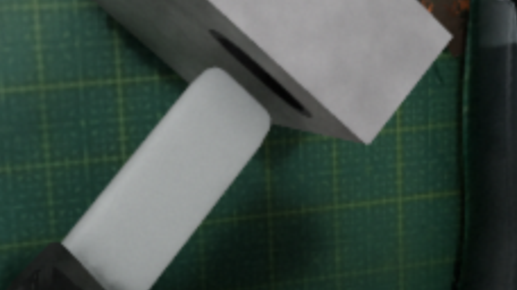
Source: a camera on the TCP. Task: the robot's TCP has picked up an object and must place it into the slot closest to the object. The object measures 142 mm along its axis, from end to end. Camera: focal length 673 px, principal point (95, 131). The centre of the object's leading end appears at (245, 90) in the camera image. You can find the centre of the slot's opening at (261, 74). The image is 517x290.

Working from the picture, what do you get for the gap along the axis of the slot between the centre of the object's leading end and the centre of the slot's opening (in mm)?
3.5 mm
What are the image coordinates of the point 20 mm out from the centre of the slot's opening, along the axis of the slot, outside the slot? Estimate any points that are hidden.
(208, 141)
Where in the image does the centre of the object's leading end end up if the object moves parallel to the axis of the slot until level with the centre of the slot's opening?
(254, 79)
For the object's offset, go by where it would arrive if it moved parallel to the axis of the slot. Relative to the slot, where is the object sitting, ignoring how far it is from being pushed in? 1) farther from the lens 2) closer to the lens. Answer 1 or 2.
1
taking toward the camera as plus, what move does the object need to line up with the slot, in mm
+7.6 mm
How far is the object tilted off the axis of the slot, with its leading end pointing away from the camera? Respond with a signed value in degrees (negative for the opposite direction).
4
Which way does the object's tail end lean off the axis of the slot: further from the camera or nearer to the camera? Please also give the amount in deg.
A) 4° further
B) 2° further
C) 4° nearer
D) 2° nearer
C
